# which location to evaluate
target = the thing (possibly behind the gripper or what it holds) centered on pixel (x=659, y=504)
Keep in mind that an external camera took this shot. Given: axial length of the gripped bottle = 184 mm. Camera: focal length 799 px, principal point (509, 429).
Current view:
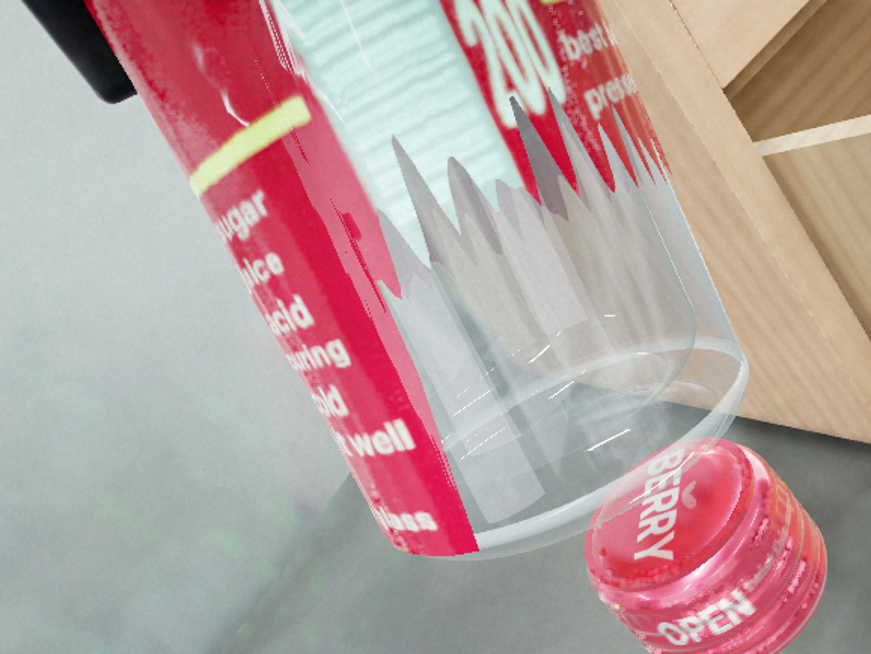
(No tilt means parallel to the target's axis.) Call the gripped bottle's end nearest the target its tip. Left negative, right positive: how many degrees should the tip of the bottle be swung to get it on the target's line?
14°

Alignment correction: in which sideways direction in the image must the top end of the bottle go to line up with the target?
Left

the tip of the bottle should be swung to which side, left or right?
right

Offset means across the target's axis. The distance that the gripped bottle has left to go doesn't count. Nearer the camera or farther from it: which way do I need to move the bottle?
Nearer the camera.

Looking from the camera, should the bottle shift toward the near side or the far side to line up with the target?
Near side

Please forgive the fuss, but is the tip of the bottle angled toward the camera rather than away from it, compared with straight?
Yes

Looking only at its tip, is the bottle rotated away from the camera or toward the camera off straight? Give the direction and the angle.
Toward the camera, 7°

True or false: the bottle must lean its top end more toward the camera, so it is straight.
True

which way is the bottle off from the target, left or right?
left

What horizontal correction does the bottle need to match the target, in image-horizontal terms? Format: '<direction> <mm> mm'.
right 5.1 mm

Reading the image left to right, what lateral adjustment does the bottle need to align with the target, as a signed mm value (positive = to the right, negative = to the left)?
+5.1 mm
